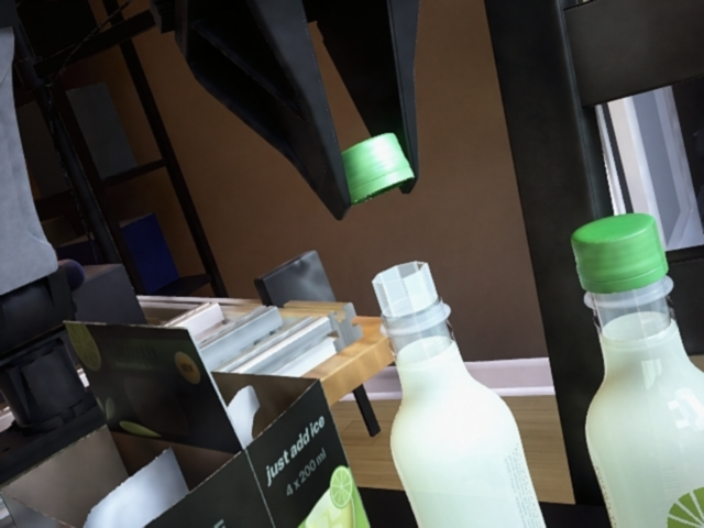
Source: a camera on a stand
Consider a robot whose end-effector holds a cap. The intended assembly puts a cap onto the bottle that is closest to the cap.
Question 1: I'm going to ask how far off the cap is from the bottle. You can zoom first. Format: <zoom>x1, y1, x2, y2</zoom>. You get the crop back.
<zoom>320, 140, 530, 350</zoom>
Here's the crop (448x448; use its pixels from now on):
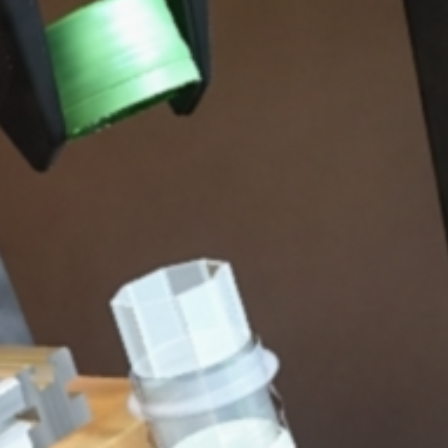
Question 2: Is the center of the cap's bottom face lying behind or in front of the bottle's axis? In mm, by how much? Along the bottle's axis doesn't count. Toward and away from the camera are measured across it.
4.2 mm in front
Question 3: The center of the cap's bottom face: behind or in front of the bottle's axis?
In front
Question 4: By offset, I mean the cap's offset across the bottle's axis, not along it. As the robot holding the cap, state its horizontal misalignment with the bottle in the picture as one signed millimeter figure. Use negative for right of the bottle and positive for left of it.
-1.9 mm
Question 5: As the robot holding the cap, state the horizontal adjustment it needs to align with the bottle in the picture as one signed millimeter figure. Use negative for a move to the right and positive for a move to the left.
+1.9 mm
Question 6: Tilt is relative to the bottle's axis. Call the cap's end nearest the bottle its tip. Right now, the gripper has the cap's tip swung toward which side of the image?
Right
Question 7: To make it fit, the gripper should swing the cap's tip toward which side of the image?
Left
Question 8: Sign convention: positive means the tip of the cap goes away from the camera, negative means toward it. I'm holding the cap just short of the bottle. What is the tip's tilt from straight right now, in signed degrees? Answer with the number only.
-12
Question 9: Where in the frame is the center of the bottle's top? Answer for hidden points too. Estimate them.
(169, 282)
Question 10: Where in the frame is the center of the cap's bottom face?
(127, 113)
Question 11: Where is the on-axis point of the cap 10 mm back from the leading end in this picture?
(101, 55)
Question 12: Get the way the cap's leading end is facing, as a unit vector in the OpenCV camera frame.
[0.40, 0.92, 0.02]
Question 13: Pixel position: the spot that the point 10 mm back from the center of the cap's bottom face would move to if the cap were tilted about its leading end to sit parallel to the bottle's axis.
(107, 53)
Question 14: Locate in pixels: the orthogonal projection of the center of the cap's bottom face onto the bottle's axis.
(114, 112)
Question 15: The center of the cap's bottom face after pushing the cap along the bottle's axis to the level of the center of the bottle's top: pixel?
(182, 285)
